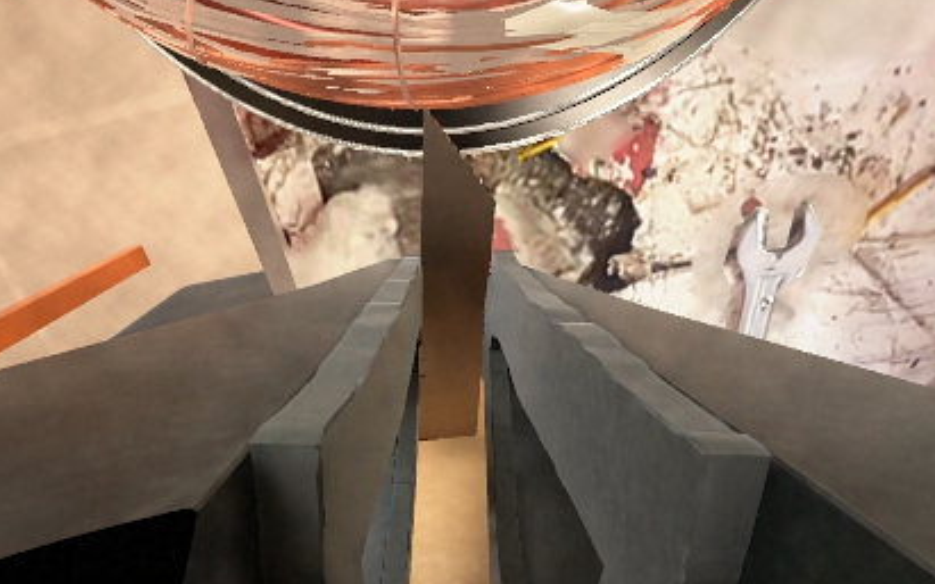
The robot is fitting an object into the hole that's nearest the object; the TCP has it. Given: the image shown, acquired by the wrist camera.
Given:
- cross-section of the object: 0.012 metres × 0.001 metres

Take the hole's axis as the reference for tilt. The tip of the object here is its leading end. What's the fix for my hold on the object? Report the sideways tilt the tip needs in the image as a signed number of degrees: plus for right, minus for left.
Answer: 10°
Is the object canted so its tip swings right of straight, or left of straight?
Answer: Left
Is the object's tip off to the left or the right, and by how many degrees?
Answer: The left, 10°
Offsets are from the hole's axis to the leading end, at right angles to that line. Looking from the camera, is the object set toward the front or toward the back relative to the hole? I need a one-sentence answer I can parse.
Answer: It is set toward the front.
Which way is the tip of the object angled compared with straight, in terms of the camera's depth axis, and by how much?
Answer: Away from the camera, 7°
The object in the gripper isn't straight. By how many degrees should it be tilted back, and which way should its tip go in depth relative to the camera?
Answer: 7°, tip toward the camera
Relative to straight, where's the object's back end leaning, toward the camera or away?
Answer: It's leaning toward the camera.
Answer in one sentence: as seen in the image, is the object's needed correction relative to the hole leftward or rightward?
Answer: Its needed correction is leftward.
